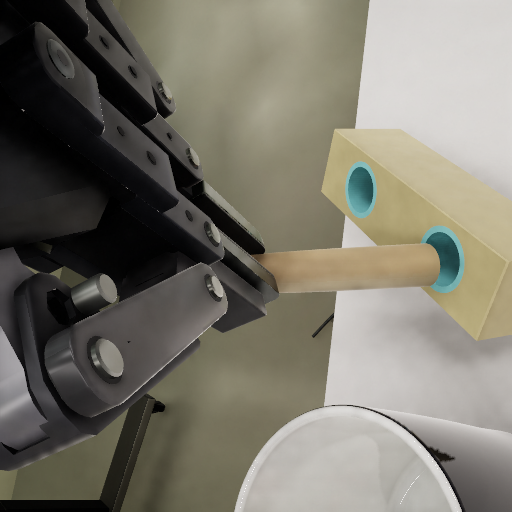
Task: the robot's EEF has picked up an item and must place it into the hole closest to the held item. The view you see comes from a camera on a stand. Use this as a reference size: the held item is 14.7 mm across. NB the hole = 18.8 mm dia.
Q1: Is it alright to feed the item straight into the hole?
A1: No. Tilt the item's rear end 3° down in the image, pivoting on its leading end. Then push it straight in.

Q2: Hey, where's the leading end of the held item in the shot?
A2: (425, 265)

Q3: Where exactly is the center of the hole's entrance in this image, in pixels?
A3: (440, 259)

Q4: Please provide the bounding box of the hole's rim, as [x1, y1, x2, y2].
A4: [422, 232, 459, 286]

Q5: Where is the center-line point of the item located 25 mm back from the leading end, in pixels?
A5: (363, 268)

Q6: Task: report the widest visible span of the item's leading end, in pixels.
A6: 43

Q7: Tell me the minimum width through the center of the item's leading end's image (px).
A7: 28

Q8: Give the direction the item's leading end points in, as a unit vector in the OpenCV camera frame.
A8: [0.92, -0.04, 0.40]

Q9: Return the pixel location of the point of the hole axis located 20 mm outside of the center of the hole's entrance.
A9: (391, 264)

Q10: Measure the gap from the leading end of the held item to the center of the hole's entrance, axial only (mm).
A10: 6

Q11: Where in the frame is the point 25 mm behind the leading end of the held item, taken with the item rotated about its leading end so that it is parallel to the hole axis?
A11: (363, 271)

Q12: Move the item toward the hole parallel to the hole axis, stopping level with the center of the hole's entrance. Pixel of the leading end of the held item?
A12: (438, 263)
